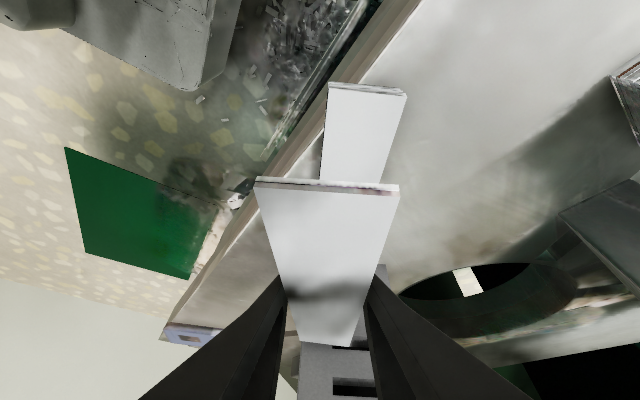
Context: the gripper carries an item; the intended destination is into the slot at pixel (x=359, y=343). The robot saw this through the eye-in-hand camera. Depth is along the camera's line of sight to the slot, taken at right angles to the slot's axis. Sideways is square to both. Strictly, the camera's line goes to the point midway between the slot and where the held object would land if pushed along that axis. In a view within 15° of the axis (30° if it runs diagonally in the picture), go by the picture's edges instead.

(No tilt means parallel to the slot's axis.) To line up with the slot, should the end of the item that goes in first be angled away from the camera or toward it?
toward

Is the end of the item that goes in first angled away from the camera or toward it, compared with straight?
away

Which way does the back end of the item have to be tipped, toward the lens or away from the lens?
Away from the lens

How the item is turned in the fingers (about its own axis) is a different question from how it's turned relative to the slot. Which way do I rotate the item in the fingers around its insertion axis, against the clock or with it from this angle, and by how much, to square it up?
Against the clock, 6°

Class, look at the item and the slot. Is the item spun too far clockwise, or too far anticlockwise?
clockwise

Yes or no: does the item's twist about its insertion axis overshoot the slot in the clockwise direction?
Yes

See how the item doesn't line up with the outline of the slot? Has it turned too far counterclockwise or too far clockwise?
clockwise

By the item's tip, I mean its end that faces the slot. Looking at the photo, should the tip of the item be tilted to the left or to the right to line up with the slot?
To the left.

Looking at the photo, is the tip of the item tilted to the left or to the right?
To the right.

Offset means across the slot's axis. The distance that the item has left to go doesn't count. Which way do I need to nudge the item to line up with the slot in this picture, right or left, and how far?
Right, 23.0 mm
